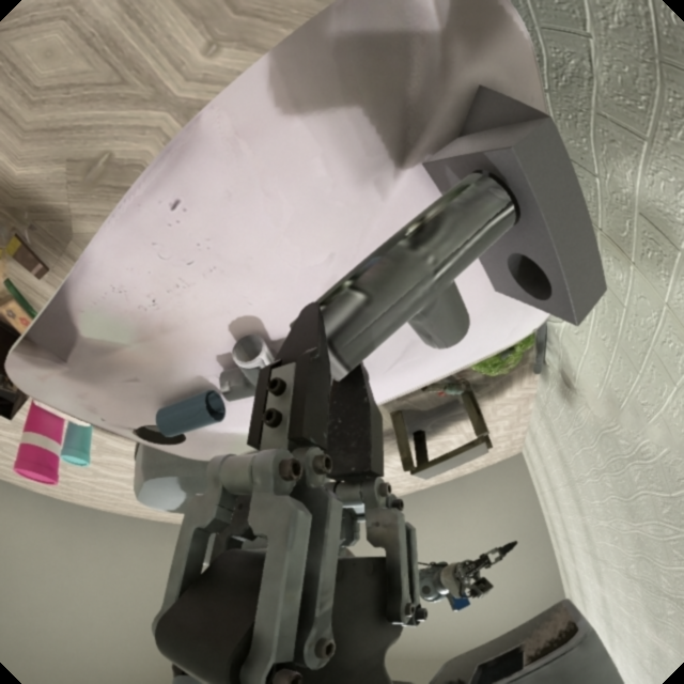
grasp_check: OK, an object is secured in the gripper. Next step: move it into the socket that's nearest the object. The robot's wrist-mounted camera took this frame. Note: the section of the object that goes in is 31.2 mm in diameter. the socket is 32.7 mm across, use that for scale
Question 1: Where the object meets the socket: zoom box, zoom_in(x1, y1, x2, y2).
zoom_in(320, 80, 600, 360)
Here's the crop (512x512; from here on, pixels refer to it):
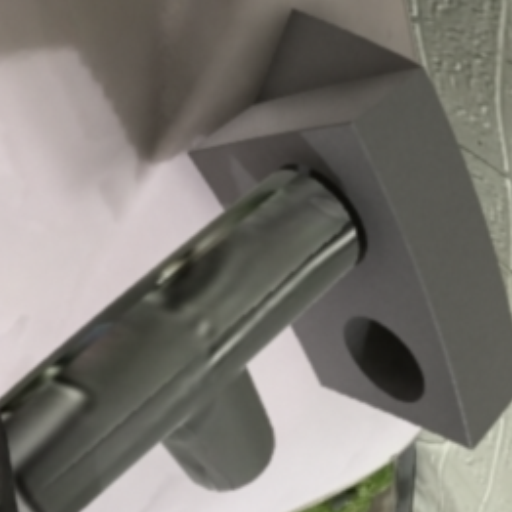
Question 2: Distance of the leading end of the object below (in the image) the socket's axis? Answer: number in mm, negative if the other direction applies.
-0.3
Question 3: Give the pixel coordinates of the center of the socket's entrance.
(317,216)
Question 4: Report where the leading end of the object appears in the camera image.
(311,221)
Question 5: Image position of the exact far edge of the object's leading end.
(288,240)
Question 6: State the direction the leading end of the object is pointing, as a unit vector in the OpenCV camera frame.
[0.75, -0.66, -0.03]
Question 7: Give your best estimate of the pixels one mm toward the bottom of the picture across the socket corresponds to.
3.8
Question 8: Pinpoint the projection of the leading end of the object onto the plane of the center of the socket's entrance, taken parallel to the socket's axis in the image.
(322,211)
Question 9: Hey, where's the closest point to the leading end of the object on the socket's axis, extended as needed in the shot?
(306,226)
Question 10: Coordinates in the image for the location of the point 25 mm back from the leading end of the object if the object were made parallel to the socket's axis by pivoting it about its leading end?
(247,275)
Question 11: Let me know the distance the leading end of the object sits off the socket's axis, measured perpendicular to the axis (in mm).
3.3 mm
